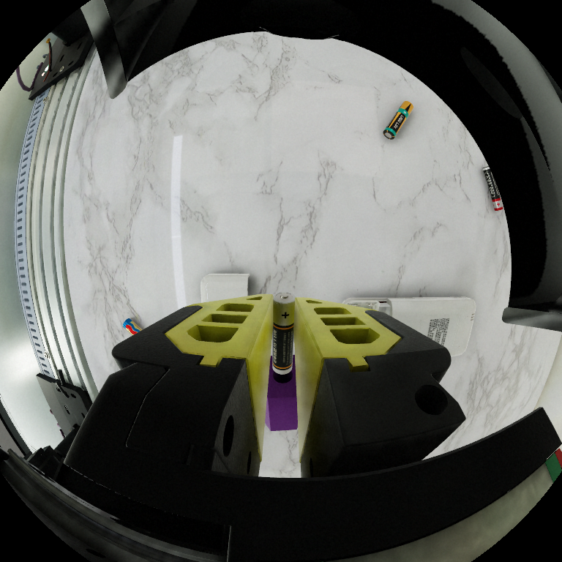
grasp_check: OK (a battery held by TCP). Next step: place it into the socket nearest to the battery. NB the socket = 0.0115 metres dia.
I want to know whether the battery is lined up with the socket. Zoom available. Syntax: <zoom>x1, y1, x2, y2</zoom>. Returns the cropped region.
<zoom>230, 300, 330, 400</zoom>
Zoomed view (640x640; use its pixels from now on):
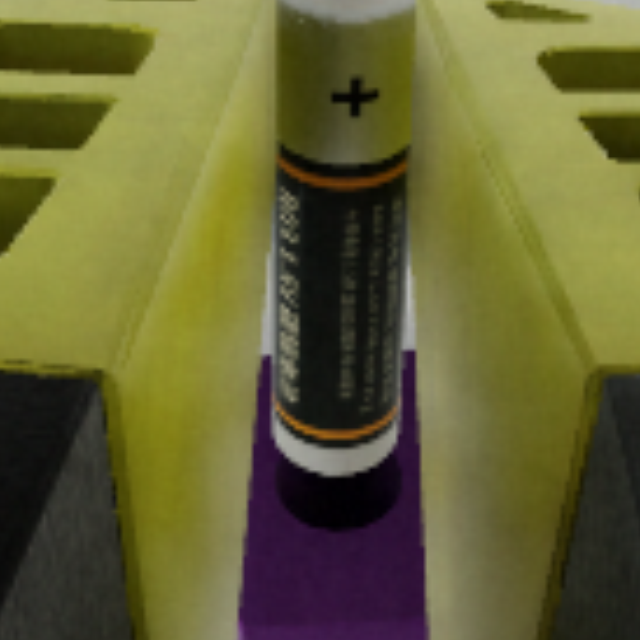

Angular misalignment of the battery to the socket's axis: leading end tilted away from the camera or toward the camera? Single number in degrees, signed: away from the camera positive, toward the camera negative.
-5

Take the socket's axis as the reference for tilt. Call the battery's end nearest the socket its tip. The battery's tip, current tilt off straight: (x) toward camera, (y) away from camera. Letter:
x

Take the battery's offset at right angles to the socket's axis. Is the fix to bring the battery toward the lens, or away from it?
Away from the lens, 4.0 mm.

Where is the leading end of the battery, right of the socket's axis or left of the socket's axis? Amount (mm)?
0.3 mm left

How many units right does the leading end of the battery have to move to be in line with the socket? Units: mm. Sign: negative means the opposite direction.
0.3

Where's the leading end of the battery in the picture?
(335, 434)

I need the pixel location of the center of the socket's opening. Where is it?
(338, 479)

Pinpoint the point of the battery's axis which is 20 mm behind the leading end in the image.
(340, 253)

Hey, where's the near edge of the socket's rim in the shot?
(337, 531)

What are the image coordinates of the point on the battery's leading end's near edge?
(335, 480)

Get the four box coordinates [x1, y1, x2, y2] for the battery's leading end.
[273, 390, 397, 480]

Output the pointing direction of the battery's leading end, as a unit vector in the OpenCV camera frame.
[-0.02, 0.90, 0.44]

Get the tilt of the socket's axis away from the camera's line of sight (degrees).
35

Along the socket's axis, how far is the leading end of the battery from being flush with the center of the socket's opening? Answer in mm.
12.1 mm

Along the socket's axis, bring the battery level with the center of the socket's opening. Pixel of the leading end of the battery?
(334, 515)
